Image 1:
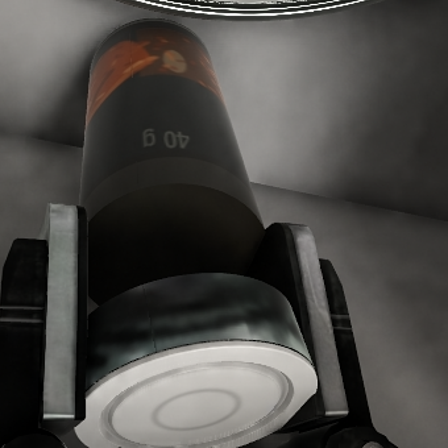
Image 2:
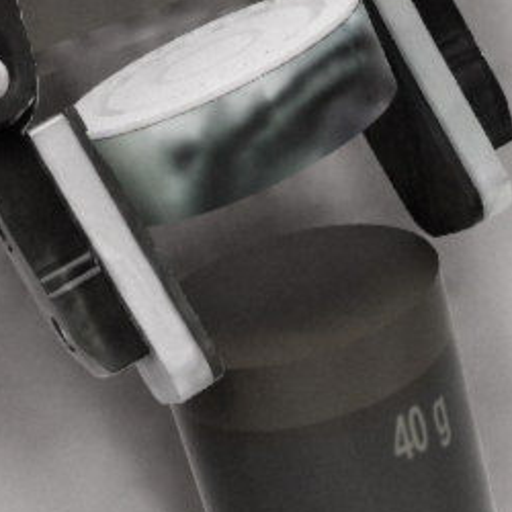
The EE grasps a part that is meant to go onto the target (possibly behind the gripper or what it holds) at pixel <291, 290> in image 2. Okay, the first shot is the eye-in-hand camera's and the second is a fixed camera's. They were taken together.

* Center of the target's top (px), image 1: [172, 262]
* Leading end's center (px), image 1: [182, 343]
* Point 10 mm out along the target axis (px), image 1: [176, 298]
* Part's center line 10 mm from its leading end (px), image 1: [193, 395]
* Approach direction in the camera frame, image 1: [-0.04, -0.62, 0.78]
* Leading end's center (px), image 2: [250, 146]
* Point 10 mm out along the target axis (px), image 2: [272, 223]
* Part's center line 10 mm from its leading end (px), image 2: [217, 76]
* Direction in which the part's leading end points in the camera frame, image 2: [0.40, 0.84, 0.36]
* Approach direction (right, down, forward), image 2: [0.24, 0.88, 0.42]
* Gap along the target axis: 21 mm
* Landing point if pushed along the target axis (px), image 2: [291, 291]
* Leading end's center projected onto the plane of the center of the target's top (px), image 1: [173, 261]
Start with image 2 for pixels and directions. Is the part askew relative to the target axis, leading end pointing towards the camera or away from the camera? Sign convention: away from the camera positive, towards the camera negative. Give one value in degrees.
-3.5
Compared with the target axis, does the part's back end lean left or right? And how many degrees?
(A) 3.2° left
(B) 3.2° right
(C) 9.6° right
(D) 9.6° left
D
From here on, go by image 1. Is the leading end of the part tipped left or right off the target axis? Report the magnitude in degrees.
Left, 5.2°
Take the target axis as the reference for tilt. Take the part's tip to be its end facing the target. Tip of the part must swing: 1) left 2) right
2
